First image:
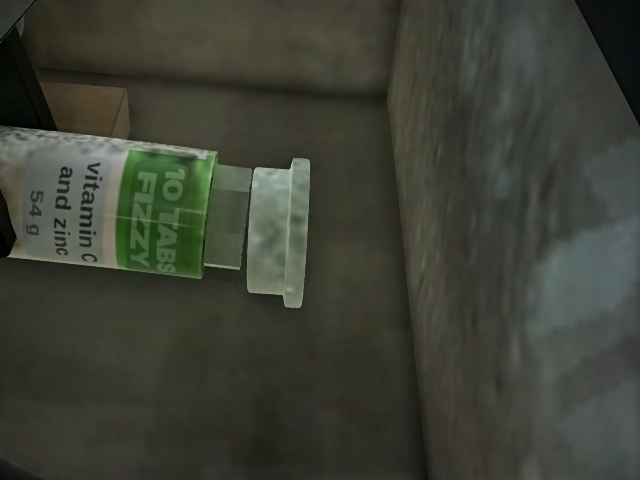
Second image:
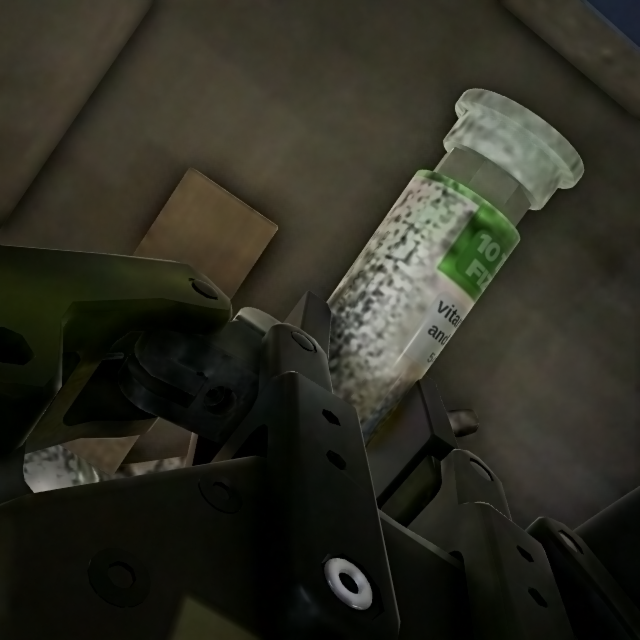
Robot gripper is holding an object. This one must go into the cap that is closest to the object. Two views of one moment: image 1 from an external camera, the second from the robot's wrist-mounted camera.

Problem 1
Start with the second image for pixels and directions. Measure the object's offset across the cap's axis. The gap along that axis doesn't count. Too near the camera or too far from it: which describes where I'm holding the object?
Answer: Too near the camera.
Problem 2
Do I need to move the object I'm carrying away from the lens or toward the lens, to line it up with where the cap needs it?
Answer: I need to move it away from the lens.
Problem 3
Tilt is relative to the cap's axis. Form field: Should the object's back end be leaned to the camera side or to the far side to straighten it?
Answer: The back end should be leaned 5° to the far side.
